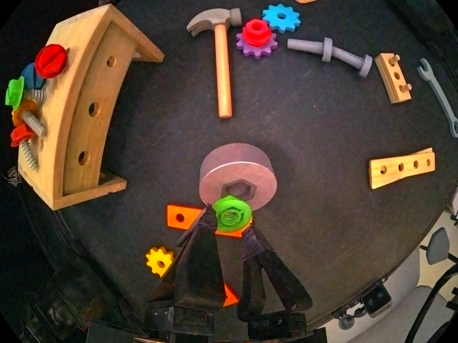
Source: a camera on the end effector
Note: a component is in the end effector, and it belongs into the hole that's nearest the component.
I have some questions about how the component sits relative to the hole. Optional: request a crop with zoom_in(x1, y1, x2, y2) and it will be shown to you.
zoom_in(190, 160, 290, 260)
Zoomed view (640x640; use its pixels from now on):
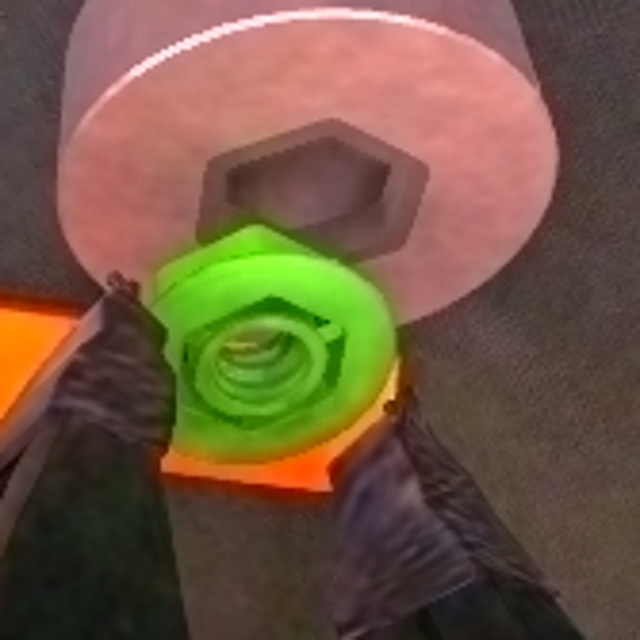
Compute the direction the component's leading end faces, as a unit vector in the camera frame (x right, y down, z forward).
[-0.17, -0.44, 0.88]
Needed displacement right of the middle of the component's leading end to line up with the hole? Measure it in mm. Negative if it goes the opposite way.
+10.3
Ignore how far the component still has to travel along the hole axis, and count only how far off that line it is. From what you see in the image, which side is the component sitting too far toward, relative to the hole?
The left
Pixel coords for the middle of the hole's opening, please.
(311, 206)
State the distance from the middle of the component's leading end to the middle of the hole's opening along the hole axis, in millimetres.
16.8
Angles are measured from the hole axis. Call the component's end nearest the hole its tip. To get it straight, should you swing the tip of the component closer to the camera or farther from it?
closer
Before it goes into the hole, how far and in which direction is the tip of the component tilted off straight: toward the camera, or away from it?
15° away from the camera
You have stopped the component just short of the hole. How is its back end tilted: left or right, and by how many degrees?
Right, 8°
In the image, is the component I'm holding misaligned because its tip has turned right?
No
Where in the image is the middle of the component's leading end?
(244, 309)
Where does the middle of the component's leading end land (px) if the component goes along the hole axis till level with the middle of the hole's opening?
(237, 212)
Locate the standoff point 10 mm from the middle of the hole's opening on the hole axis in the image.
(318, 261)
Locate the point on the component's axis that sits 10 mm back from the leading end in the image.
(258, 357)
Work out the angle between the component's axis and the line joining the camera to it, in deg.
39
